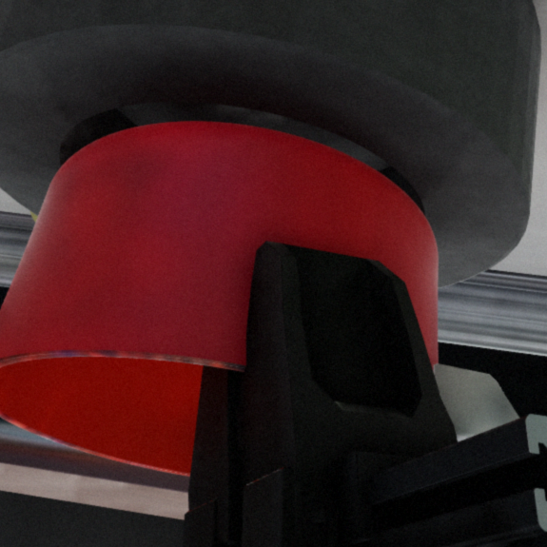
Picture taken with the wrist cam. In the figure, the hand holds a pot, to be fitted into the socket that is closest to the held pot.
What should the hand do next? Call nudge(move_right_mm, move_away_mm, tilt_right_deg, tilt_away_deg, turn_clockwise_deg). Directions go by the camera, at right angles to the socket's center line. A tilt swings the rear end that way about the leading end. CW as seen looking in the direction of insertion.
nudge(-1.7, 16.0, -1, 4, 0)
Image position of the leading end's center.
(247,219)
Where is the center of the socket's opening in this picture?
(242,202)
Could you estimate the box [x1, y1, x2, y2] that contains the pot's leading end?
[70, 114, 425, 292]
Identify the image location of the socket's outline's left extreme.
(60,165)
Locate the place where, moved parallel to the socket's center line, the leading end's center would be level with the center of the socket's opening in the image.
(256,173)
